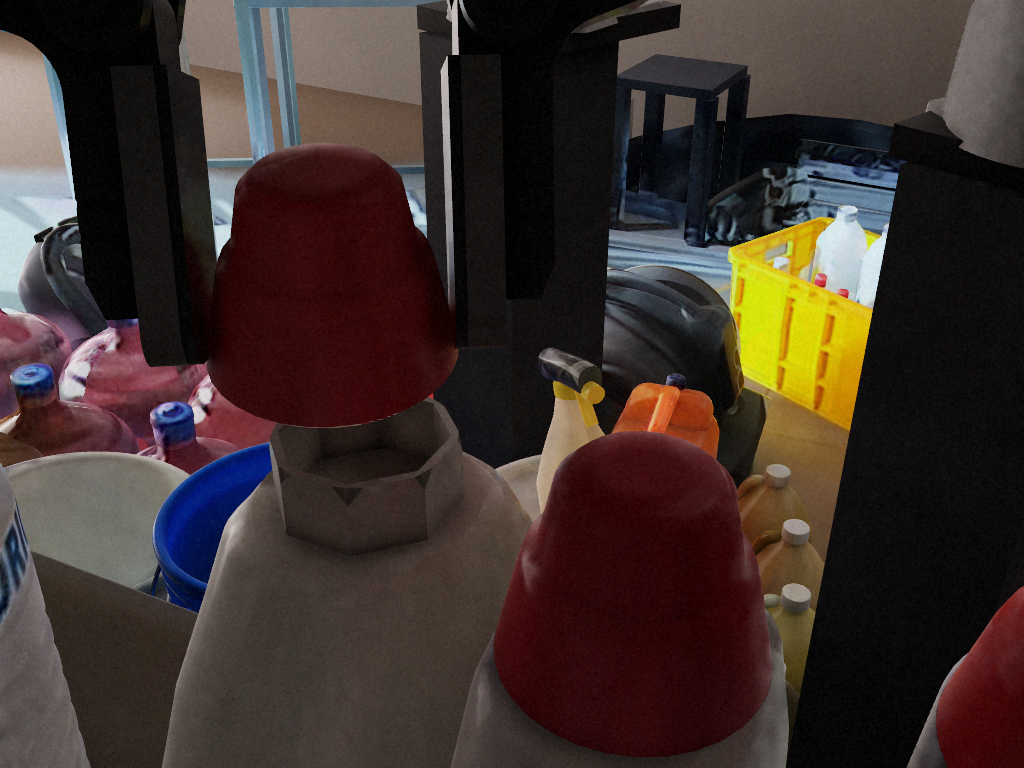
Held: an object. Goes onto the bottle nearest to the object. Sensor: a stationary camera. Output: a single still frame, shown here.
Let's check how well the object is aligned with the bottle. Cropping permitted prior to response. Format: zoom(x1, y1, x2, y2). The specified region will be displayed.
zoom(60, 0, 640, 580)
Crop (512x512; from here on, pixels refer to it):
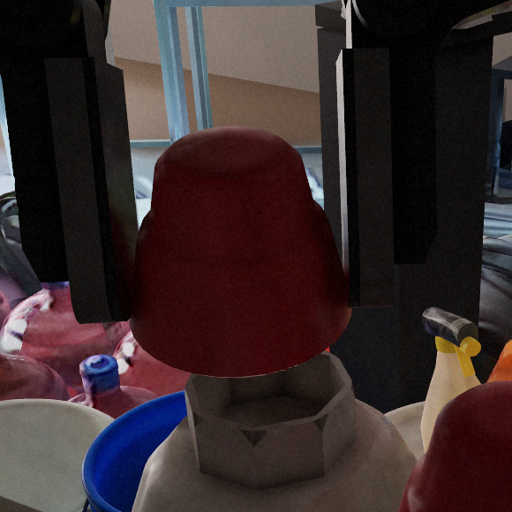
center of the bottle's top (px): (268,382)
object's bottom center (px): (242,312)
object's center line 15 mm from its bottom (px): (235,231)
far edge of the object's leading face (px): (238,254)
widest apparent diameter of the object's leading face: 221 px
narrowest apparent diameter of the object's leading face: 128 px
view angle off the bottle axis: 58 degrees
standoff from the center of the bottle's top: 13 mm
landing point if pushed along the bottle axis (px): (248,382)
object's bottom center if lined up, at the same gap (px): (263,312)
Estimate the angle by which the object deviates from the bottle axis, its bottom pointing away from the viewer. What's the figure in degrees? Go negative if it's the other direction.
7
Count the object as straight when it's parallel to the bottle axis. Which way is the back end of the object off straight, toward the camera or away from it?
Toward the camera, by 7°.
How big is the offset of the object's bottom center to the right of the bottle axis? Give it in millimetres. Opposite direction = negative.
-3
